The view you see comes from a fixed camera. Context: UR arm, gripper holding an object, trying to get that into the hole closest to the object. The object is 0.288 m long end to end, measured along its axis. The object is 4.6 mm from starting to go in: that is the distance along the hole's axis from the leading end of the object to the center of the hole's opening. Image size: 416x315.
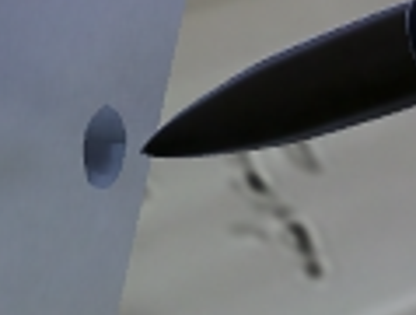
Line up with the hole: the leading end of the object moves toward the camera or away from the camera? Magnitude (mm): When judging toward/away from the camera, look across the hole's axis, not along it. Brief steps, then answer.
Leading end at [142, 152], hole at [104, 147]
Gap along the axis ≈ 4.6 mm
Pushed straight in, it lands at [102, 148]
Its miss has a component of 2.4 px toward the camera
Scale that way ≈ 5.05 px/mm
Offset = 2.4 / 5.05 = 0.5 mm
Answer: 0.5 mm away

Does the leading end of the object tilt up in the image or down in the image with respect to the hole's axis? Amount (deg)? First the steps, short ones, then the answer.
Leading end at [142, 152]
20 mm back along its center line: [298, 94]
If it were straight, that would be at [325, 170]
The difference has a component of 72.4 px up in the image
At about 10.77 px/mm, that's 72.4 / 10.77 = 6.7 mm
Its back end leans asin(6.7 / 20) = 20° that way, so its leading end points down in the image
Answer: 20° down

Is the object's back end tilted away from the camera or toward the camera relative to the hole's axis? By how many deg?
13° toward
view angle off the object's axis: 50°
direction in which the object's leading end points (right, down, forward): [-0.74, 0.21, 0.64]
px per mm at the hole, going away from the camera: 5.0
